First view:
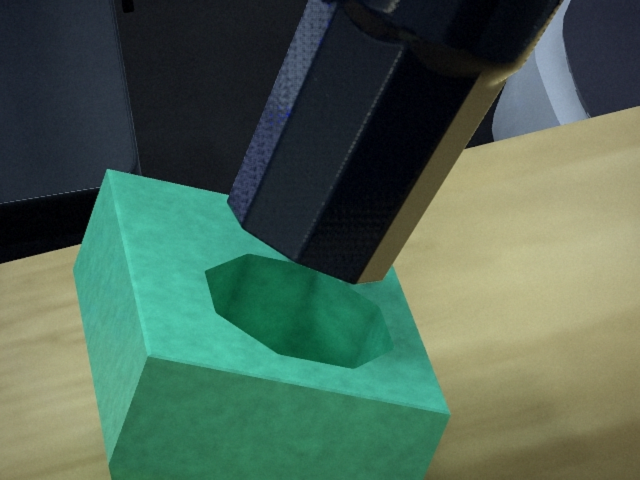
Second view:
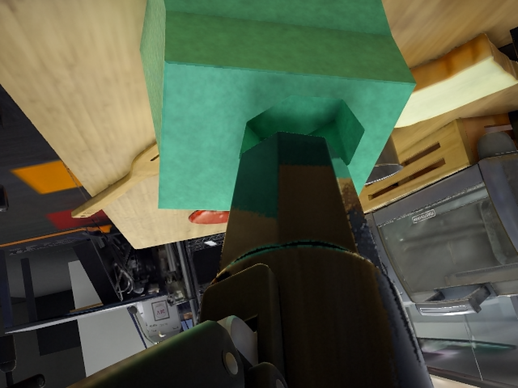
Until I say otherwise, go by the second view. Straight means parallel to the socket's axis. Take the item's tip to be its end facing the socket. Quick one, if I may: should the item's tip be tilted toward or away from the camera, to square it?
Toward
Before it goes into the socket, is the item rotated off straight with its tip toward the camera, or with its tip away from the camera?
It's rotated with its tip away from the camera.
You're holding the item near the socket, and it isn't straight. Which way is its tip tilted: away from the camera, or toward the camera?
away
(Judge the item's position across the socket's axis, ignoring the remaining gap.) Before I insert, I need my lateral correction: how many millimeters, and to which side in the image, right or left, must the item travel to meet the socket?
8.5 mm, right
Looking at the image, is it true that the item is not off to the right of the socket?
Yes
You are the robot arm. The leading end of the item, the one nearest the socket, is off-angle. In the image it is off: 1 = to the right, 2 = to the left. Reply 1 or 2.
1
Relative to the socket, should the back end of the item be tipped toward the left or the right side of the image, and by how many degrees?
Toward the right side, 4 degrees
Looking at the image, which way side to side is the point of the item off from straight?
Right
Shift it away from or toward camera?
Toward
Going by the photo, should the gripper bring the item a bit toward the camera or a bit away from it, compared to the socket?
A bit toward the camera, 0.8 mm.
